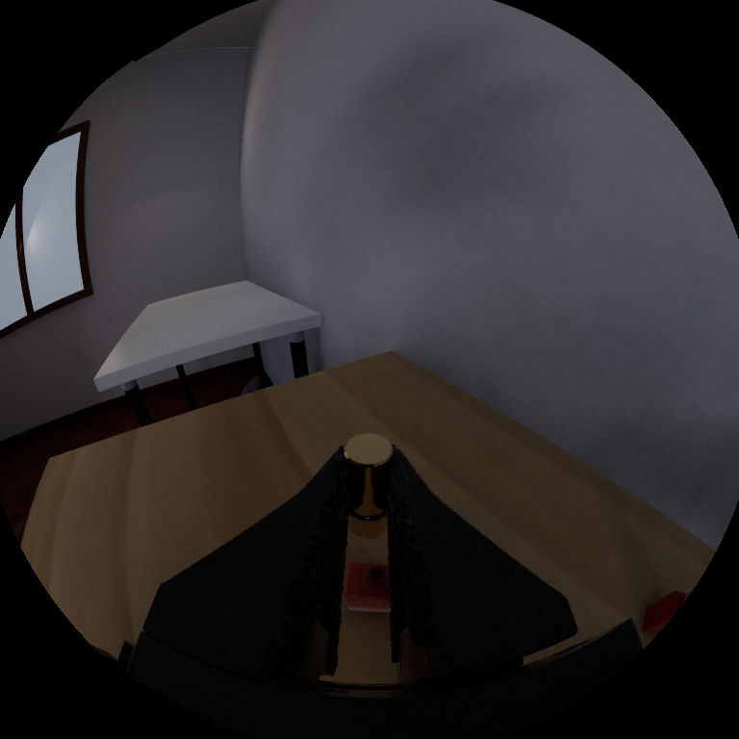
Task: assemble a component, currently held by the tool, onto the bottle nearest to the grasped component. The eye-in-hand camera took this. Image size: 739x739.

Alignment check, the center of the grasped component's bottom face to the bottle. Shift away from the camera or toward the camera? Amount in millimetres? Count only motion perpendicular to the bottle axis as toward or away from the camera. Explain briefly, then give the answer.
Leading end at x=368, y=521, bottle at x=376, y=574
Gap along the axis ≈ 34.7 mm
Pushed straight on, it lands at x=369, y=553
Its miss has a component of 21.3 px away from the camera
Scale that way ≈ 1.72 px/mm
Offset = 21.3 / 1.72 = 12.4 mm
Answer: Toward, 12.4 mm

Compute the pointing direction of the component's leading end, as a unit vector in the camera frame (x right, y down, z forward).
[0.00, 0.89, 0.45]

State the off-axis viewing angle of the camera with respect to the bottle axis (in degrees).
19°

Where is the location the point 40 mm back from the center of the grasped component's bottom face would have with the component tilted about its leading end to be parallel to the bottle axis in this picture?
x=368, y=457
